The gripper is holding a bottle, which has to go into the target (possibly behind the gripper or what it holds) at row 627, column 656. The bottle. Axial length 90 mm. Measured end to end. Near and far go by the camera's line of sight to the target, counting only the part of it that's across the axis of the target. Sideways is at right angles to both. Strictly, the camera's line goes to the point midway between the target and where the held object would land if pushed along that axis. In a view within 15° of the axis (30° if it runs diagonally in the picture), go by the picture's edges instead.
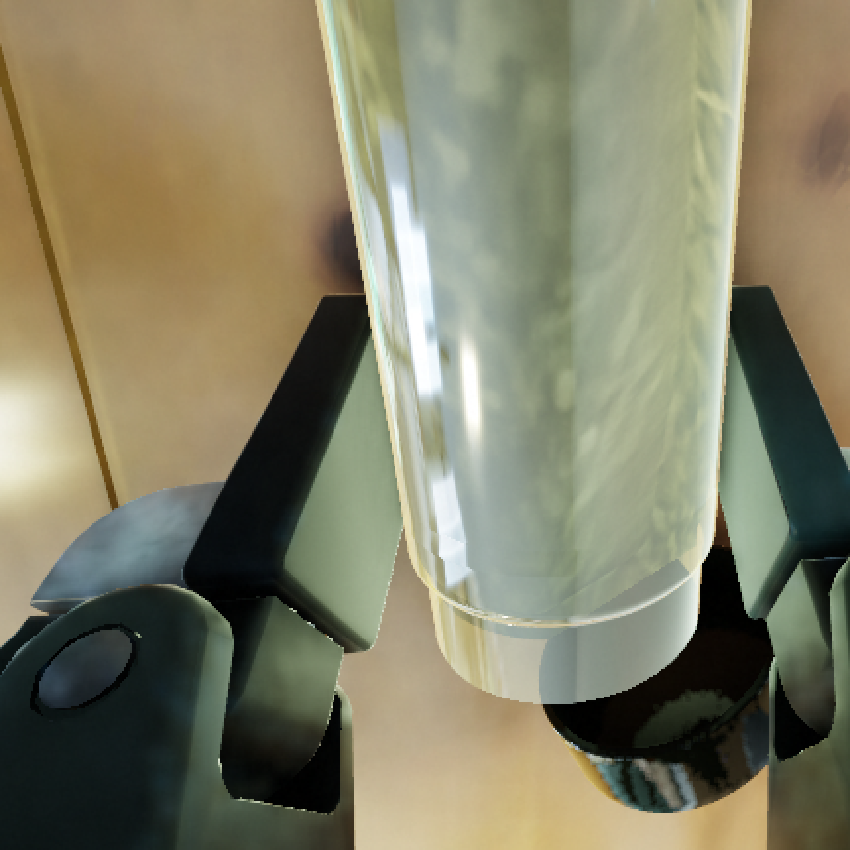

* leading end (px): [571, 595]
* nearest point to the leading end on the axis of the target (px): [625, 562]
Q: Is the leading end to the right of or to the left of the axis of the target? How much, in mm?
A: 10 mm left
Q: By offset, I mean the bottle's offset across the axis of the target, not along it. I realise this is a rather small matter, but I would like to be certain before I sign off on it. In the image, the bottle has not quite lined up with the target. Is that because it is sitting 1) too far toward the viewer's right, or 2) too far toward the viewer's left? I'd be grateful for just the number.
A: 2
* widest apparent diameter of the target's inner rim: 251 px
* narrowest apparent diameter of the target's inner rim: 181 px
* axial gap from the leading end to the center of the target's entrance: 15 mm
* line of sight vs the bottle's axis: 52°
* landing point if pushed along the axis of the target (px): [606, 659]
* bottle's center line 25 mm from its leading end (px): [565, 447]
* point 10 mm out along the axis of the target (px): [635, 584]
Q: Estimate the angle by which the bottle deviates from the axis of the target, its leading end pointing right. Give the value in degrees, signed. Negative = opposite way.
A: -21
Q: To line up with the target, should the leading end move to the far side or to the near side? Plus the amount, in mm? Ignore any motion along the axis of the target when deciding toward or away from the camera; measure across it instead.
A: 0 mm
